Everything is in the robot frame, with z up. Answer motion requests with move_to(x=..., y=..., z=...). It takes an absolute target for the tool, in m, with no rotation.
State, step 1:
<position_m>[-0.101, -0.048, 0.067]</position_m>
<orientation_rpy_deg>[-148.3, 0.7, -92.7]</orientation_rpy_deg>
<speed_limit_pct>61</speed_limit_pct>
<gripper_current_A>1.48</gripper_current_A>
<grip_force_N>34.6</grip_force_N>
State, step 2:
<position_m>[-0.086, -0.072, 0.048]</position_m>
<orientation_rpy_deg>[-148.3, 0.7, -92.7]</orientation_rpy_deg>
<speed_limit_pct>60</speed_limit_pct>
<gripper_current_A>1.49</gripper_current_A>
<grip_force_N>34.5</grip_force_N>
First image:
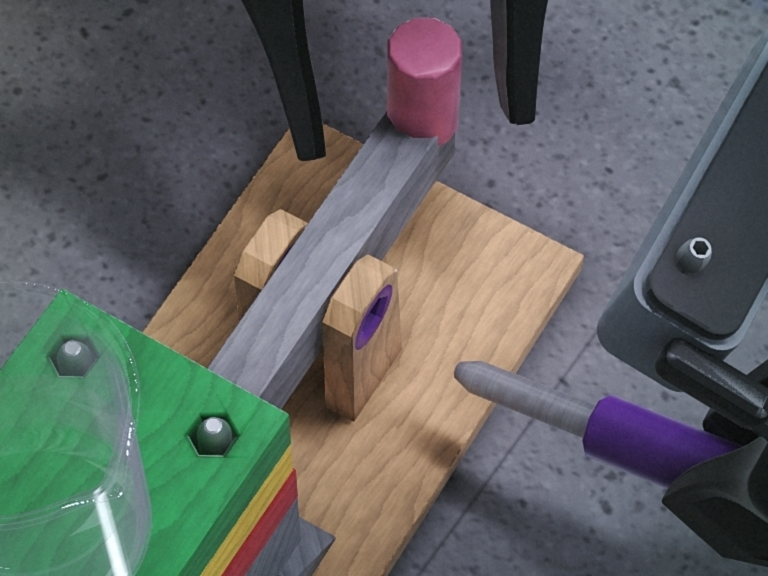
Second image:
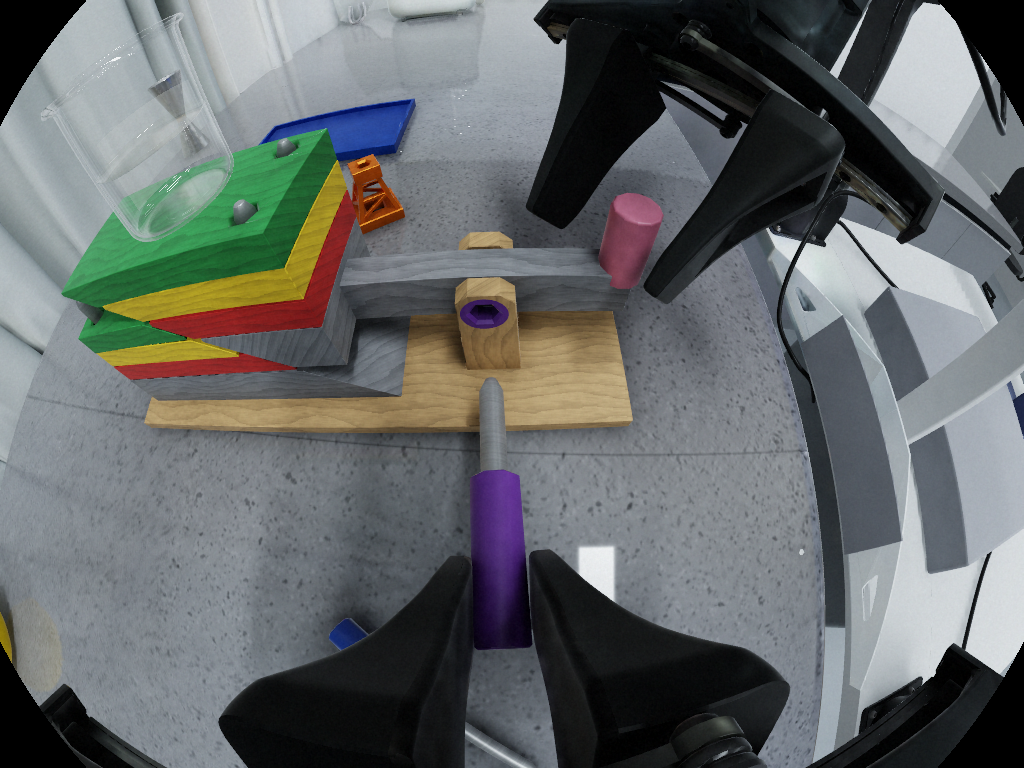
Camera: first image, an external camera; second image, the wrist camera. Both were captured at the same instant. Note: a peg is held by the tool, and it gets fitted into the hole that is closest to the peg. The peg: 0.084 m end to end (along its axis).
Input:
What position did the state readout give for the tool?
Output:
[-0.086, -0.072, 0.048]
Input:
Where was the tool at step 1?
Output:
[-0.101, -0.048, 0.067]
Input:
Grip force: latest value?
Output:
34.5 N
